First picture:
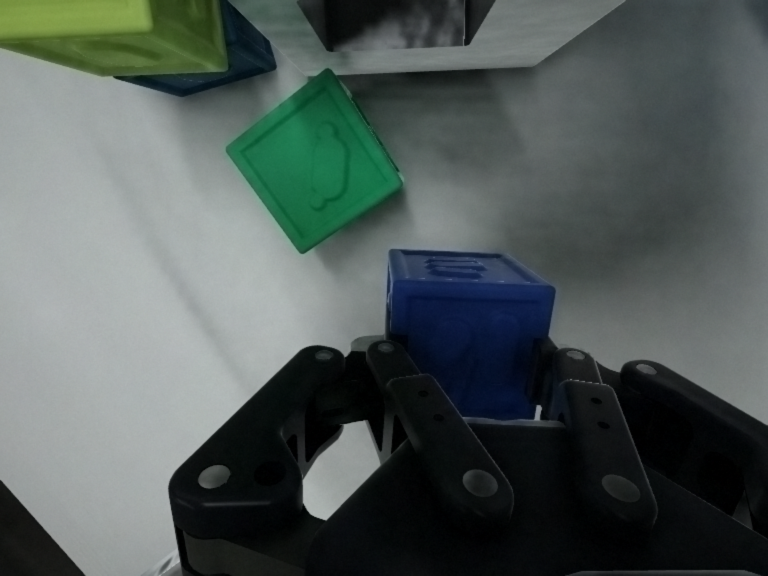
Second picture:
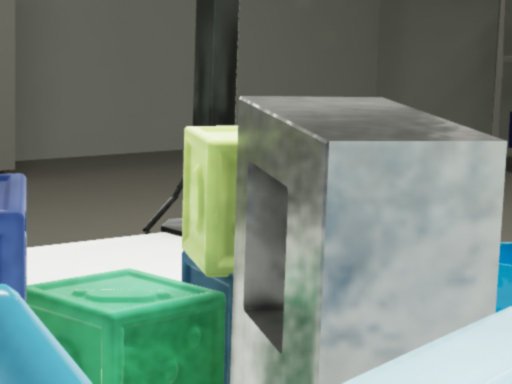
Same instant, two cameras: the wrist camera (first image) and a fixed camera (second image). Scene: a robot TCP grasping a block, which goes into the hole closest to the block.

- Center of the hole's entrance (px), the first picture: (397, 27)
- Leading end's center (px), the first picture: (460, 264)
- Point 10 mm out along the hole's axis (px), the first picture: (398, 61)
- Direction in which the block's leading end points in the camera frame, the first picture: [0.05, -0.96, -0.29]
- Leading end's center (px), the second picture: (26, 276)
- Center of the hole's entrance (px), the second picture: (264, 252)
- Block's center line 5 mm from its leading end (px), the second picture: (9, 276)
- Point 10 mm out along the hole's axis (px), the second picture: (235, 253)
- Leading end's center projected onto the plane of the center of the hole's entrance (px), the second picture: (280, 270)
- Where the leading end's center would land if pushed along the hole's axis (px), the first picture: (465, 24)
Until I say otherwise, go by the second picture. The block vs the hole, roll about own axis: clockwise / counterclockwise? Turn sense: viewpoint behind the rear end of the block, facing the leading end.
Clockwise
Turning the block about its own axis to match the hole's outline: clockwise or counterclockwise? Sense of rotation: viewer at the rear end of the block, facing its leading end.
Counterclockwise
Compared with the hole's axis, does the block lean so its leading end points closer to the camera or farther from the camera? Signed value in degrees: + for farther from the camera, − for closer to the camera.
-5
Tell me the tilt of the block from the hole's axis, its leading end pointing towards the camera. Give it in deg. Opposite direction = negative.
5
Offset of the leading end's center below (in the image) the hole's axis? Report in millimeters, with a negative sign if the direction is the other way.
5.8
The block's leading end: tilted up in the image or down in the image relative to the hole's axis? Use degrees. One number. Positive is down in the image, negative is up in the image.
1
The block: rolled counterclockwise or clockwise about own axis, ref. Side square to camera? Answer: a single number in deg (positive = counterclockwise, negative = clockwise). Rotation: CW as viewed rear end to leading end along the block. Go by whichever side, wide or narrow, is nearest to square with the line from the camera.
-17
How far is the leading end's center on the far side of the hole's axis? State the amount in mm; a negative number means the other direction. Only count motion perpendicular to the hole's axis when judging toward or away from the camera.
-21.3
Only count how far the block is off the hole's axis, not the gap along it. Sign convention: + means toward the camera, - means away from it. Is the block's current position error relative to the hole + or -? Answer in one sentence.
The error is +.
